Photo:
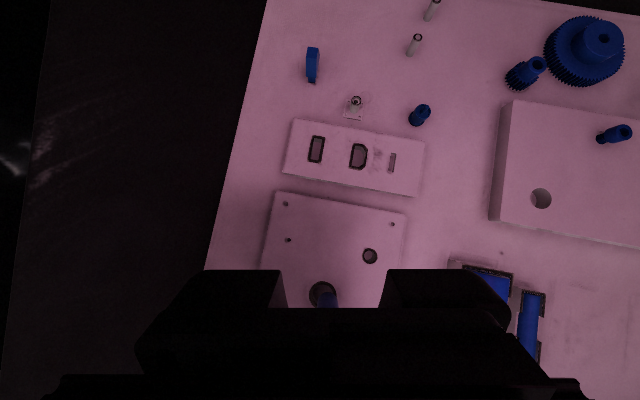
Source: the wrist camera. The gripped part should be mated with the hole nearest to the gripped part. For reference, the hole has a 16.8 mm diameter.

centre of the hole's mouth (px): (322, 295)
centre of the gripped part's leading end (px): (327, 302)
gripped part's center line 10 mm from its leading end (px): (327, 307)
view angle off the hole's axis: 17°
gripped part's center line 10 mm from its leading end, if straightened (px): (327, 307)
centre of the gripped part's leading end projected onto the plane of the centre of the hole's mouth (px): (327, 300)

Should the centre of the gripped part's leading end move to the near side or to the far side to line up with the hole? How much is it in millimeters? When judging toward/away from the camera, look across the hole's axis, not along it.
near side, 4.0 mm

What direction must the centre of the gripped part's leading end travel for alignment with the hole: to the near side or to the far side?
near side
